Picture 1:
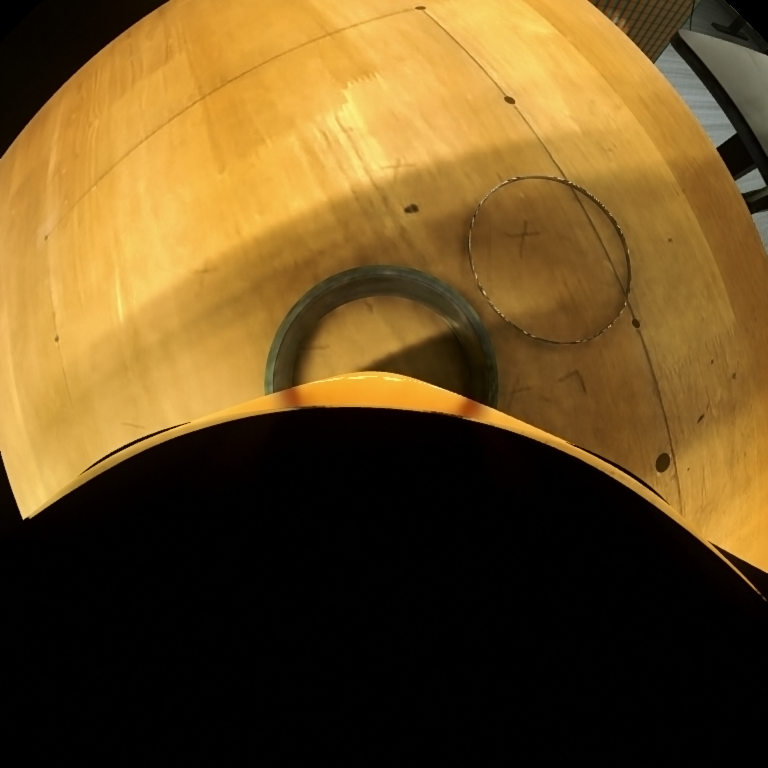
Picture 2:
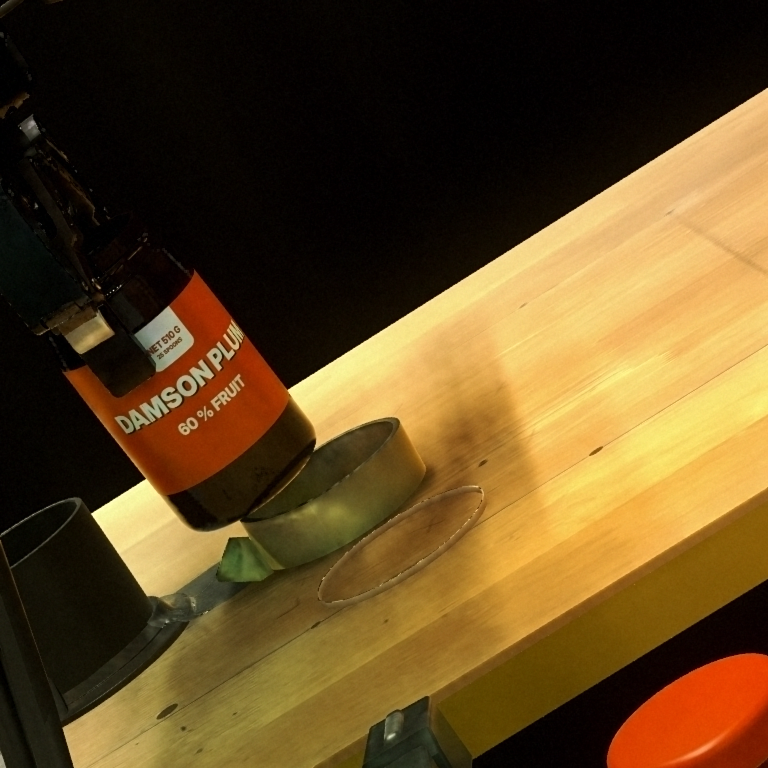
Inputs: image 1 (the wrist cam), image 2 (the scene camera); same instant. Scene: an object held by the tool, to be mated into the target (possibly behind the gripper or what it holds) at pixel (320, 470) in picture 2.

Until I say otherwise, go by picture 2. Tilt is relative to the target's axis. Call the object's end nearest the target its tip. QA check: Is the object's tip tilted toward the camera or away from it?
The tip is tilted 5° away from the camera.
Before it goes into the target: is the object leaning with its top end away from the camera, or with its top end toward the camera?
toward
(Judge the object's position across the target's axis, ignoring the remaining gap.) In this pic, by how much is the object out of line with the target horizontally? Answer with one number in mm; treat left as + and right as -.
+26.5 mm
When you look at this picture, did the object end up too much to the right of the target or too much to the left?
left
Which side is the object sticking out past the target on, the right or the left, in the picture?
left
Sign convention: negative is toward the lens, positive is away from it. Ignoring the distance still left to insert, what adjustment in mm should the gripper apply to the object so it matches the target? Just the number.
-17.2
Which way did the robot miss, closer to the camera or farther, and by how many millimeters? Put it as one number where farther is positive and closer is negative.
+17.2 mm
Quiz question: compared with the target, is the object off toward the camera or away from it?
Away from it
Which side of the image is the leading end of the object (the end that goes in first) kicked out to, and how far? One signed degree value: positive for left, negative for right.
-4°
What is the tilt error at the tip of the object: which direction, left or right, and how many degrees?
Right, 4°
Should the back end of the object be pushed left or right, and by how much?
Right, 4°
